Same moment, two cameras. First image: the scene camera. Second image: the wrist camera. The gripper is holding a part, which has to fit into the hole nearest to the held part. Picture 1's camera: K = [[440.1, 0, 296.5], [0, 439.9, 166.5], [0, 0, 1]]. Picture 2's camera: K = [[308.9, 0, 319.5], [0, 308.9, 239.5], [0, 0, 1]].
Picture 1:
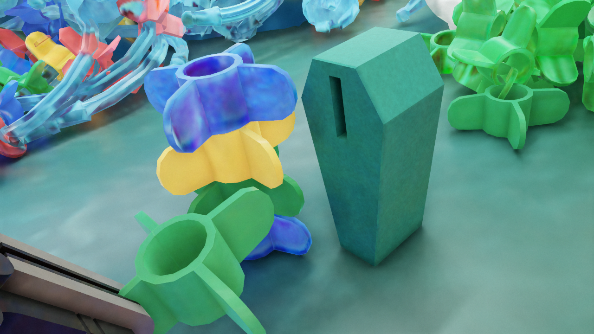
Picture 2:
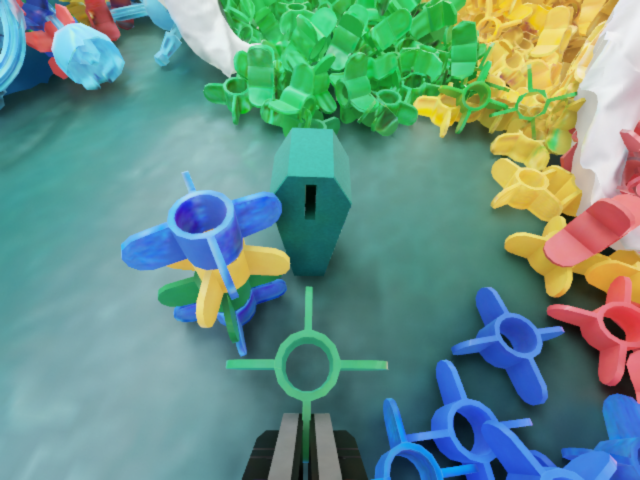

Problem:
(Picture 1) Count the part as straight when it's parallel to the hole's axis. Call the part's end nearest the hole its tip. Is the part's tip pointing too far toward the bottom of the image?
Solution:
No
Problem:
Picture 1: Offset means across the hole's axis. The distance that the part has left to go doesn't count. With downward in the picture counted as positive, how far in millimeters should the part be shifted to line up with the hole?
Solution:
-11.5 mm
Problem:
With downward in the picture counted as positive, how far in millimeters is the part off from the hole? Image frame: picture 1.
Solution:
+11.5 mm
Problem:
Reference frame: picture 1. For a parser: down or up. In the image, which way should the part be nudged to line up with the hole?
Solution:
up
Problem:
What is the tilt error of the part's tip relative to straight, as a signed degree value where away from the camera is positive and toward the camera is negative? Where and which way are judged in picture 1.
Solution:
-6°
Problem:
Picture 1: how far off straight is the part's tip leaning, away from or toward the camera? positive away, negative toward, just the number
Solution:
-6°
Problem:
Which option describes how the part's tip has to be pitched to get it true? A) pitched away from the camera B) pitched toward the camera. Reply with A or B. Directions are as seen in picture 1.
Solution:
A
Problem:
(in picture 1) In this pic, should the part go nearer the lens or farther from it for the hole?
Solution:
Nearer
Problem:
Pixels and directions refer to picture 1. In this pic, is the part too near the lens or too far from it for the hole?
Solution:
Too far
